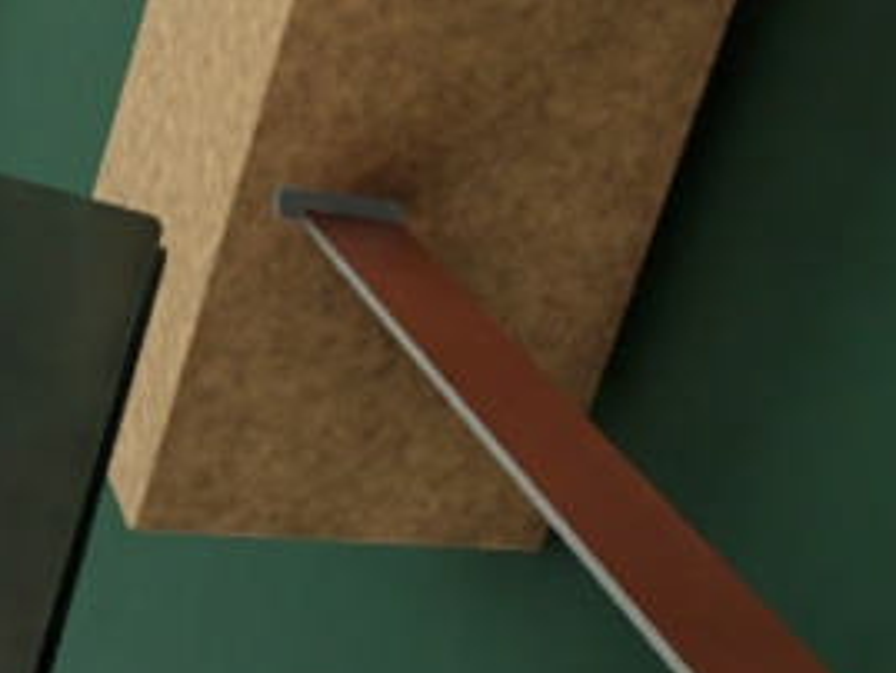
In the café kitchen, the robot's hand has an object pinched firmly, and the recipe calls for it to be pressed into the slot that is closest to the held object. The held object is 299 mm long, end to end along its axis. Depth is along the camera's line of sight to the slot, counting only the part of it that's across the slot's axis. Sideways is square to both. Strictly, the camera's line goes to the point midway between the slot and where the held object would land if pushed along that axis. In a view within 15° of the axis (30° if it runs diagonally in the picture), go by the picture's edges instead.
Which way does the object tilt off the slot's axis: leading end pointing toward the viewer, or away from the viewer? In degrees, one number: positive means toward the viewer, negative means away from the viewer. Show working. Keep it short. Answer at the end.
If it were straight, the object would be seen about 32° from end-on
It's seen about 32° from end-on
Its tail end leans 32 - 32 = 0°
=> 0
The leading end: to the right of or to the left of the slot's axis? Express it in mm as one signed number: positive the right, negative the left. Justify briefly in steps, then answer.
Leading end at (348, 219), slot at (337, 213)
Gap along the axis ≈ 1.0 mm
Pushed straight in, it lands at (344, 214)
Its miss has a component of 5.2 px to the right
Scale that way ≈ 11.16 px/mm
Offset = 5.2 / 11.16 = 0.5 mm
=> 0.5
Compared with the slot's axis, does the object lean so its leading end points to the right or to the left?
left
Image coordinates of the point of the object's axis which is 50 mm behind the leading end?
(604, 515)
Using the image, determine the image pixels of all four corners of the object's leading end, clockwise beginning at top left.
(299, 207), (399, 220), (396, 230), (296, 217)
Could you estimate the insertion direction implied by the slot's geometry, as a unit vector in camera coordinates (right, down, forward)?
[-0.39, -0.33, 0.86]
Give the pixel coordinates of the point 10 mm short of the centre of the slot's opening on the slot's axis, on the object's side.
(374, 263)
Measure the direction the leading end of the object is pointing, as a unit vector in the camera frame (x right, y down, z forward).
[-0.41, -0.29, 0.86]
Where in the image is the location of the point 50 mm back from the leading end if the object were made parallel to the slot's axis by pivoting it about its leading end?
(586, 539)
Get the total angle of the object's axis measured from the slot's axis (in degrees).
2°
